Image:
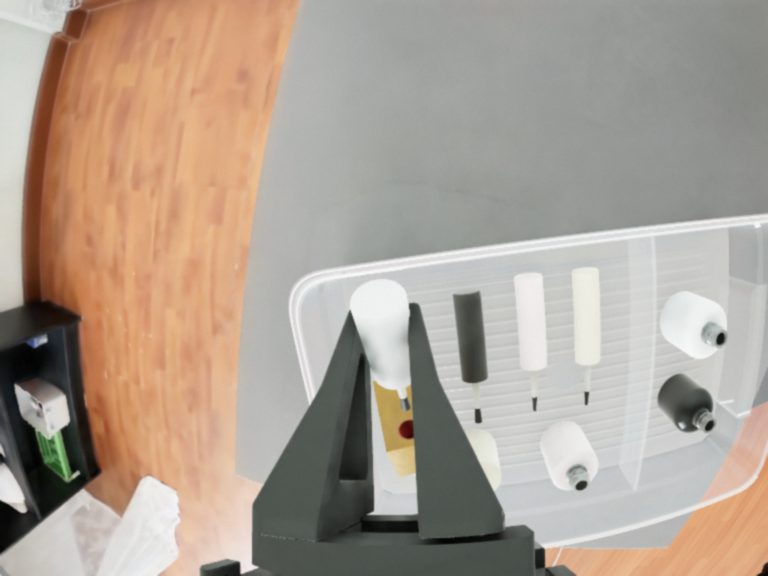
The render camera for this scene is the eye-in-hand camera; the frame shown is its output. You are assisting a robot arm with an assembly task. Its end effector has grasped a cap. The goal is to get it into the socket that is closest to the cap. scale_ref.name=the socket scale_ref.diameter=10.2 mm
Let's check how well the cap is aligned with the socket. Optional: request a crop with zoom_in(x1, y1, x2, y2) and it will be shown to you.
zoom_in(350, 340, 450, 440)
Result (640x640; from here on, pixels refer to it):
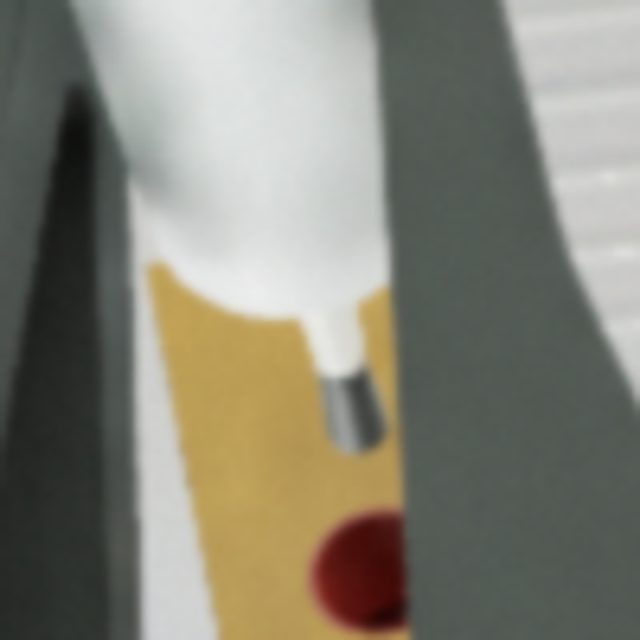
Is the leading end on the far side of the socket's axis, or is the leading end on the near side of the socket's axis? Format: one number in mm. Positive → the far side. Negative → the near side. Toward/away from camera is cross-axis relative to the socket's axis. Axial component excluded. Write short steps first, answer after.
Leading end at (358, 428), socket at (380, 571)
Gap along the axis ≈ 17.5 mm
Pushed straight in, it lands at (393, 537)
Its miss has a component of 27.8 px to the far side
Scale that way ≈ 11.2 px/mm
Offset = 27.8 / 11.2 = 2.5 mm
Final answer: 2.5
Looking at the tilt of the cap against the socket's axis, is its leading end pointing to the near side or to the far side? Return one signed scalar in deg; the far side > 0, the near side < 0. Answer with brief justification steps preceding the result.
If it were straight, the cap would be seen about 31° from end-on
It's seen about 30° from end-on
Its rear end leans 31 - 30 = 1° to the near side, so its leading end points to the far side
Final answer: 1
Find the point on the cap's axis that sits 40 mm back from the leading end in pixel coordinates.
(273, 105)
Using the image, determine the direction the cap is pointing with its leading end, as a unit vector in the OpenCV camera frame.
[0.17, 0.71, 0.68]
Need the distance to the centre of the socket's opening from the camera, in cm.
19.6 cm
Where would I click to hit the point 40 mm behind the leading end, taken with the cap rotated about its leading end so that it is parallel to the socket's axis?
(252, 94)
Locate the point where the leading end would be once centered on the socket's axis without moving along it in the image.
(344, 463)
